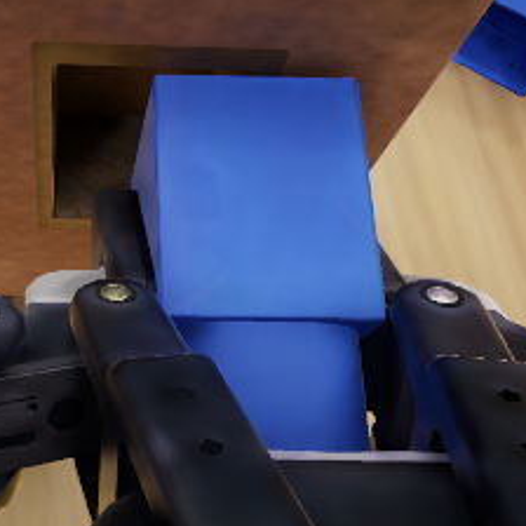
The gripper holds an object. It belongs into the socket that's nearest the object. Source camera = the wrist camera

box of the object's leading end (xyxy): [122, 73, 359, 223]

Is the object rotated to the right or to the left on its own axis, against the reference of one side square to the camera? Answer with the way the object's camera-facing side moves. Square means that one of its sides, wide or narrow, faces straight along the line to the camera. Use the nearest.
right
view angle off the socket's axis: 64.3°
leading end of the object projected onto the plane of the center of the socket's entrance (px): (220, 153)

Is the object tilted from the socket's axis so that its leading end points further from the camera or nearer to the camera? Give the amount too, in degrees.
nearer, 1.0°

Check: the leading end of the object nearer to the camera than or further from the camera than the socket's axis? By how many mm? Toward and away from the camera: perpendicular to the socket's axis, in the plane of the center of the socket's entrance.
nearer, 0.6 mm
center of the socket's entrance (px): (139, 156)

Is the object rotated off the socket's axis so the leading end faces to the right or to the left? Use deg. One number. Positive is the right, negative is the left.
-1.1
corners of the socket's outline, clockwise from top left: (51, 63), (261, 70), (202, 223), (52, 218)
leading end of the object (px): (221, 161)
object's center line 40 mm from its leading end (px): (234, 381)
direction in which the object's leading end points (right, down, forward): [0.01, -0.92, 0.40]
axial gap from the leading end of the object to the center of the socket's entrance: 1.5 mm
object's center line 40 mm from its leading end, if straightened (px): (229, 380)
